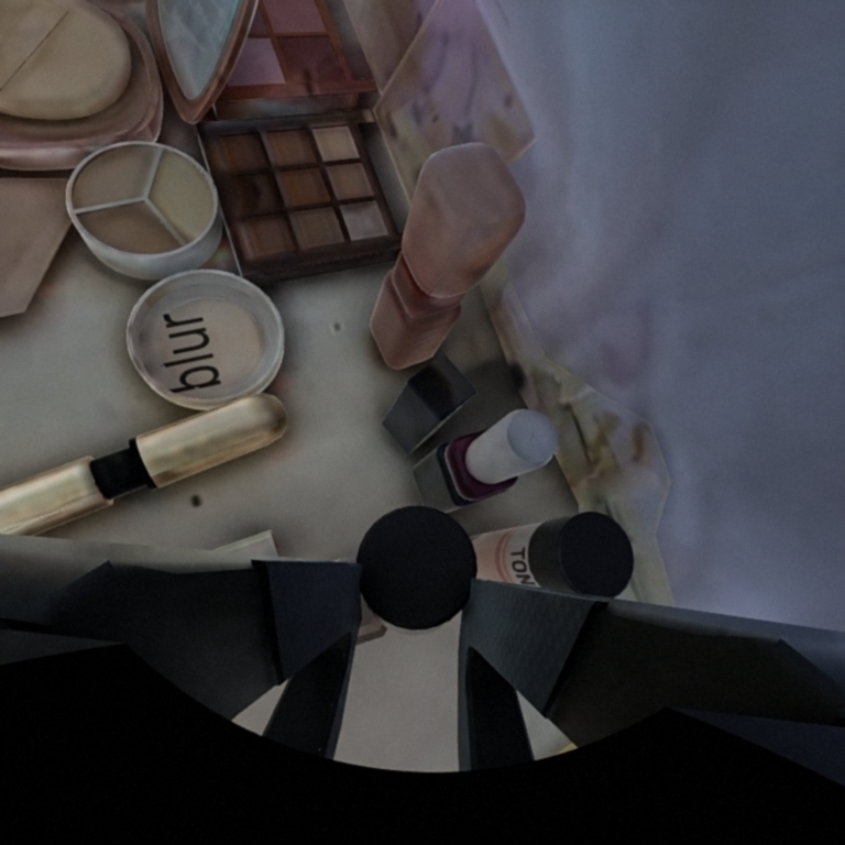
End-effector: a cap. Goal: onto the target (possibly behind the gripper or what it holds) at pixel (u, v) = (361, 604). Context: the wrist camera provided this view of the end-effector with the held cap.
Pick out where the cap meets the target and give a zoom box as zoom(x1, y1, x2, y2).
zoom(300, 460, 580, 740)
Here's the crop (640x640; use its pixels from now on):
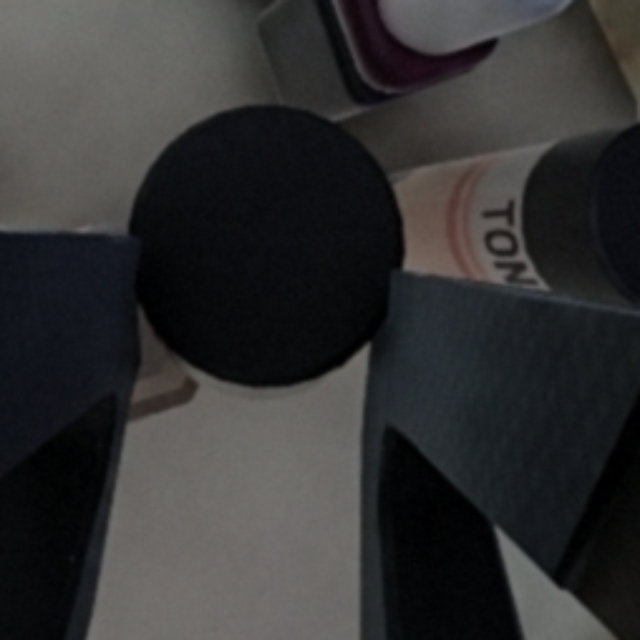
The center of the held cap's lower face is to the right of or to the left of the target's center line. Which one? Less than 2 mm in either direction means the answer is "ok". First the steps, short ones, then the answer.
Leading end at (260, 272), target at (139, 329)
Gap along the axis ≈ 9.9 mm
Pushed straight on, it lands at (235, 270)
Its miss has a component of 94.7 px right
Scale that way ≈ 11.1 px/mm
Offset = 94.7 / 11.1 = 8.5 mm
Answer: Right
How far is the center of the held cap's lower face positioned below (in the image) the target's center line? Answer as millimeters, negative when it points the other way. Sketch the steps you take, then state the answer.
Leading end at (260, 272), target at (139, 329)
Gap along the axis ≈ 9.9 mm
Pushed straight on, it lands at (235, 270)
Its miss has a component of 57.9 px toward the top of the picture
Scale that way ≈ 11.77 px/mm
Offset = 57.9 / 11.77 = 4.9 mm
Answer: -4.9
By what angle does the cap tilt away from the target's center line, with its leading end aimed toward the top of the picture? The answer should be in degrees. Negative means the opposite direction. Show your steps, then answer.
Leading end at (260, 272)
10 mm back along its center line: (264, 251)
If it were straight, that would be at (291, 274)
The difference has a component of 22.5 px toward the top of the picture
At about 13.87 px/mm, that's 22.5 / 13.87 = 1.6 mm
Its back end leans asin(1.6 / 10) = 9° that way, so its leading end points toward the bottom of the picture
Answer: -9
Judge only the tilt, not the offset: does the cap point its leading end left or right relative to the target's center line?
Right
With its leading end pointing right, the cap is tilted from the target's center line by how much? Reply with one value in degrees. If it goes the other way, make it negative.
12
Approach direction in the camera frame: [-0.25, 0.27, 0.93]
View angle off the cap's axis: 9°
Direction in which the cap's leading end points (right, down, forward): [-0.04, 0.43, 0.90]
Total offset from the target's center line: 9.9 mm
